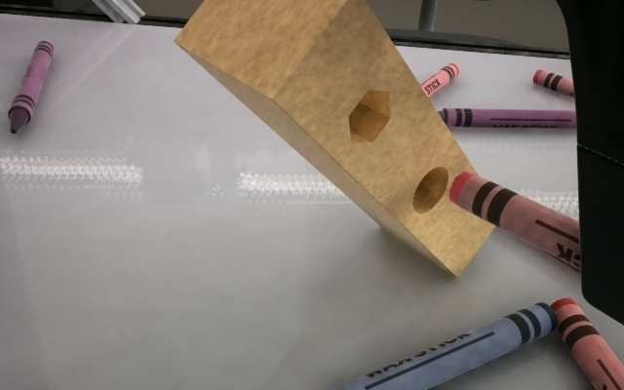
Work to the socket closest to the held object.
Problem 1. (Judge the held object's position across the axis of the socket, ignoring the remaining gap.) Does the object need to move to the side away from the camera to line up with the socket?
Yes
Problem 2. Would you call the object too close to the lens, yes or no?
Yes
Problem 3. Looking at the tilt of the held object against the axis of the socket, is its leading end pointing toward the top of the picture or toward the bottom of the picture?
Down
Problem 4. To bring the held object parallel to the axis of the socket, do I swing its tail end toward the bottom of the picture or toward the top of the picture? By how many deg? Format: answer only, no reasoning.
Down, 3°
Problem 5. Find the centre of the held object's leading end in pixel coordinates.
(459, 186)
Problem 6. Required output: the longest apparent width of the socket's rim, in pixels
53 px
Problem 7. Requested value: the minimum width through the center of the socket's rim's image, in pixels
27 px
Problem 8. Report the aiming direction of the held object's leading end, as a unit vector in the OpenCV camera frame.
[-0.64, -0.40, 0.65]
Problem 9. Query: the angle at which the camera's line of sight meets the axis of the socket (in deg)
60°
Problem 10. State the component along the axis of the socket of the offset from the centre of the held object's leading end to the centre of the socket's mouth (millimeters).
7.1 mm
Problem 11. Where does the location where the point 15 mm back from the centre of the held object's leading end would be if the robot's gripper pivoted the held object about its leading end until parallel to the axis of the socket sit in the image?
(514, 217)
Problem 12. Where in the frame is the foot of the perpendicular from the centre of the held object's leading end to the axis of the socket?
(454, 203)
